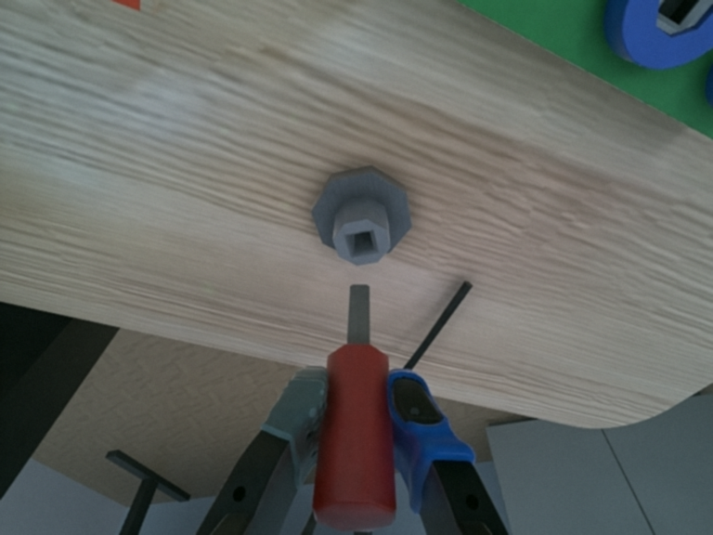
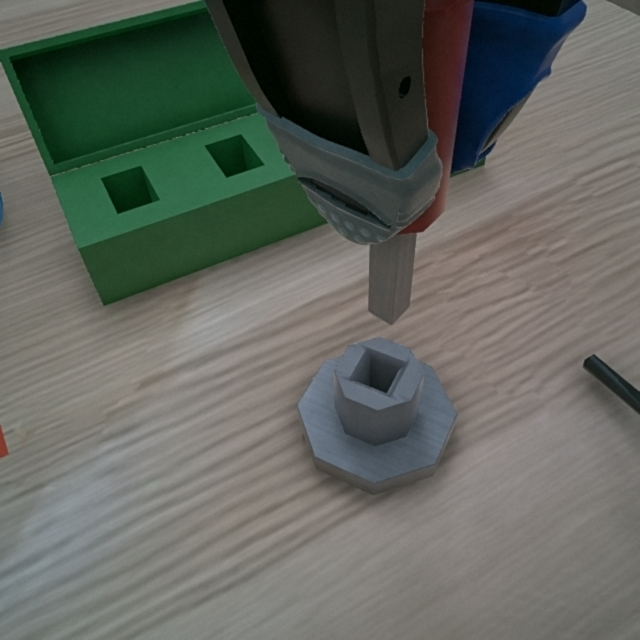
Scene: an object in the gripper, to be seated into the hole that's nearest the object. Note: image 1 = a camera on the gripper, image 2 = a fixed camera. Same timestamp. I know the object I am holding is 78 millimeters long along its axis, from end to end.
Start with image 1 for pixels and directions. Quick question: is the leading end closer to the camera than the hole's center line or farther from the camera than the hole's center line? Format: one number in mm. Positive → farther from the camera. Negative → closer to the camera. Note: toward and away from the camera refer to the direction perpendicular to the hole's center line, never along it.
2

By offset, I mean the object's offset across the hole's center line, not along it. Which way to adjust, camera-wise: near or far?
Near.

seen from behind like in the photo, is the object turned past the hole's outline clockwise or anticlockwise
clockwise

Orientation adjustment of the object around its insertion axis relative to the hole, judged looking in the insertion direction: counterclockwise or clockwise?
counterclockwise

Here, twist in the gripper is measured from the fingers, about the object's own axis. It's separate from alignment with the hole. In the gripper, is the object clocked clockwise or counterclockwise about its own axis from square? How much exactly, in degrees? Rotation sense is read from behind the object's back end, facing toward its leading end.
2 deg counterclockwise

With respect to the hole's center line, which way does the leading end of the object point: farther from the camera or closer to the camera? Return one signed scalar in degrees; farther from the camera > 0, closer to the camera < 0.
1

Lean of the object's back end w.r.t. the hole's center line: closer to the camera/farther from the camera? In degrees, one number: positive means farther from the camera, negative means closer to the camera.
-1
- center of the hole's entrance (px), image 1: (361, 243)
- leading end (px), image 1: (359, 289)
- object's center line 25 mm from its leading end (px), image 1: (358, 339)
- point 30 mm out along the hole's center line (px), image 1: (361, 290)
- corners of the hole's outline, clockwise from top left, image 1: (345, 235), (372, 230), (377, 252), (351, 256)
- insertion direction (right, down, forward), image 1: [0.02, -0.63, 0.77]
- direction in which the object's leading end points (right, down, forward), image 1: [0.02, -0.63, 0.78]
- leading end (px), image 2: (388, 313)
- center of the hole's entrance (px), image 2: (378, 371)
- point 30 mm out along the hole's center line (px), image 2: (383, 301)
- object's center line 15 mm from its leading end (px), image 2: (391, 271)
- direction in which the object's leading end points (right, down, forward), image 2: [0.04, 0.64, 0.76]
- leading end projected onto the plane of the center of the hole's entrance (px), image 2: (383, 376)
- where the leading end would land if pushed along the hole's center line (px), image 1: (360, 247)

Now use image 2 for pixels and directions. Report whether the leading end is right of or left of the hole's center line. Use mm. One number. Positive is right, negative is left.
2
